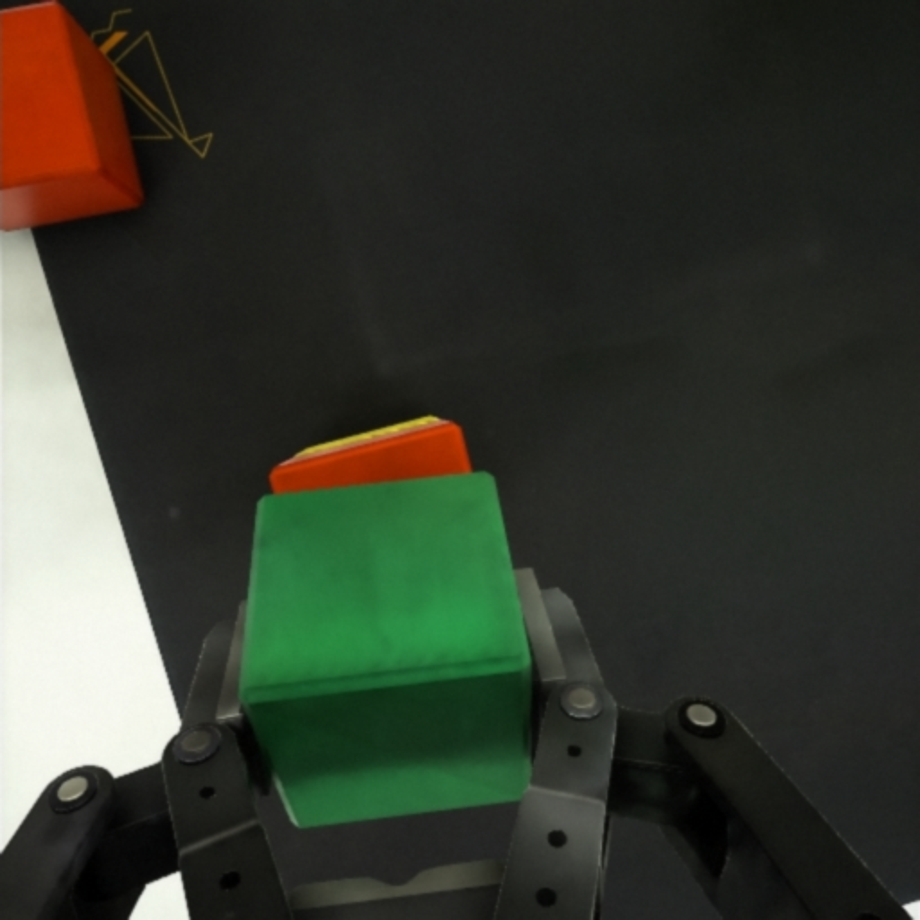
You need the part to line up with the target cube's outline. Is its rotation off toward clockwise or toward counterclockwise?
It's off toward clockwise.

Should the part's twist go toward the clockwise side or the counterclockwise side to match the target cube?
counterclockwise

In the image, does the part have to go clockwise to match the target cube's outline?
No.

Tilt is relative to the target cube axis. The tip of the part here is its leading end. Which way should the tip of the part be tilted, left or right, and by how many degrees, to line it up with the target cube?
Right, 2 degrees

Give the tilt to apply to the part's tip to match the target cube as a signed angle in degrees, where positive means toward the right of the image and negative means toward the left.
+2°

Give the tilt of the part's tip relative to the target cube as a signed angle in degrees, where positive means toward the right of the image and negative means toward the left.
-2°

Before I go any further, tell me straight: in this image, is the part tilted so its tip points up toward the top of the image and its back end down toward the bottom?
Yes

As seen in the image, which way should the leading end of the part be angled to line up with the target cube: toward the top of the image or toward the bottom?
bottom
